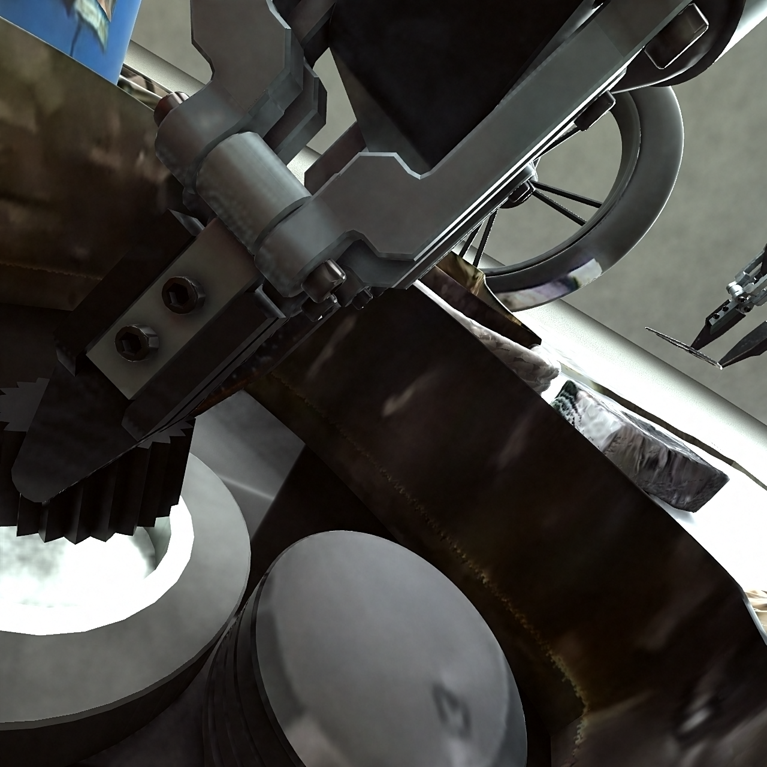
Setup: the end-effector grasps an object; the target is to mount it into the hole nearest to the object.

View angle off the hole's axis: 43.1 degrees
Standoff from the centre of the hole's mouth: 7 mm
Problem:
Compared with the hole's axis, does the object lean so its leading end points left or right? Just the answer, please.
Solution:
Right
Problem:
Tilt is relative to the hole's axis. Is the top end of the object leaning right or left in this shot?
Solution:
Left.
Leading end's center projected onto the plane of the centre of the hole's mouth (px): [80, 511]
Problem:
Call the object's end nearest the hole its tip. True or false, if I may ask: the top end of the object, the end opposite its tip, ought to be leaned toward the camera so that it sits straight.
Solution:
True
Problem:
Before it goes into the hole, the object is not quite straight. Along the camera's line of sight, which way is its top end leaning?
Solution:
Away from the camera
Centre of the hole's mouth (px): [72, 522]
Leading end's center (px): [88, 490]
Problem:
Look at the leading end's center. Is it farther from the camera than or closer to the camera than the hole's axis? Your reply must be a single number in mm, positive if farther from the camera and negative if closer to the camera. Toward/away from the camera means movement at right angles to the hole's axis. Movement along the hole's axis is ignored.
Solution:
4
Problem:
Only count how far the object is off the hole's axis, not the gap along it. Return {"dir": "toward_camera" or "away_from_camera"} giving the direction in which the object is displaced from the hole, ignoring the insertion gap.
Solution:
{"dir": "away_from_camera"}
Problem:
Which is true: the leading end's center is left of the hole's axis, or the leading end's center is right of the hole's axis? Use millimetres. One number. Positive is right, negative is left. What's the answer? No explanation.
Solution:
1
